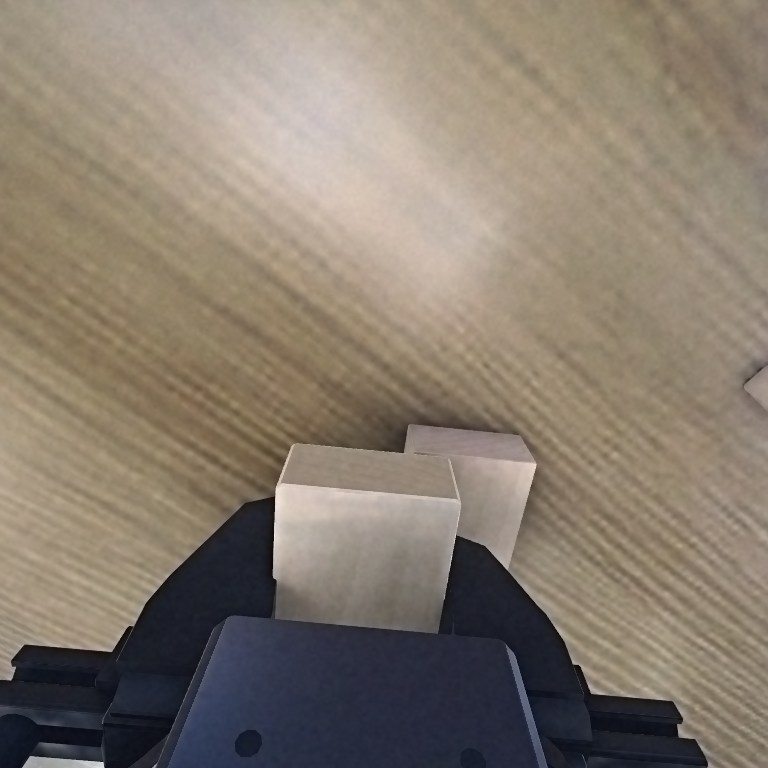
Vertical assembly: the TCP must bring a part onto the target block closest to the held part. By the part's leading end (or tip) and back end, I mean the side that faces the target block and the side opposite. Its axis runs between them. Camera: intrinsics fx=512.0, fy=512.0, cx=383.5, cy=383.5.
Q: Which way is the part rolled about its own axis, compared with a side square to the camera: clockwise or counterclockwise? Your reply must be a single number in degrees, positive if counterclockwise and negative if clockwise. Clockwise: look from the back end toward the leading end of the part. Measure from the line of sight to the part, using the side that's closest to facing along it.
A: -1.8
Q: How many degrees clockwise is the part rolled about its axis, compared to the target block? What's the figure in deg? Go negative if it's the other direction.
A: -1.5
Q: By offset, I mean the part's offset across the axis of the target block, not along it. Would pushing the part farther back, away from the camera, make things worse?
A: No
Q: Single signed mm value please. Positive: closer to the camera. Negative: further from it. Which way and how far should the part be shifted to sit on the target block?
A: -16.6
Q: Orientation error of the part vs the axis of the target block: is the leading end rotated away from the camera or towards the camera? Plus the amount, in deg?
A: 2.4° away
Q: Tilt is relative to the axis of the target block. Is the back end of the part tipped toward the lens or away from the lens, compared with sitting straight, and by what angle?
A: Toward the lens, 2.4°
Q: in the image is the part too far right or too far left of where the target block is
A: too far left
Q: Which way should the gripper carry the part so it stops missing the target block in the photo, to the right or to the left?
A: It should carry it to the right.
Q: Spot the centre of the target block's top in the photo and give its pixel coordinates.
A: (453, 561)
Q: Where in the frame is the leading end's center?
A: (357, 584)
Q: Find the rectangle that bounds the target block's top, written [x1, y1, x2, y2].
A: [379, 450, 539, 653]
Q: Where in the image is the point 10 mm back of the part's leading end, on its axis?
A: (354, 622)
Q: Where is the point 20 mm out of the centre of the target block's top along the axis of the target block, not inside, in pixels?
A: (467, 626)
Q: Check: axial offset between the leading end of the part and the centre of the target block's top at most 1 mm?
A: no
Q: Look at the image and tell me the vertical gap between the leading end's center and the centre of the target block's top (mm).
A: 22.0
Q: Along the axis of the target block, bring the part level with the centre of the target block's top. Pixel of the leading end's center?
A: (359, 516)
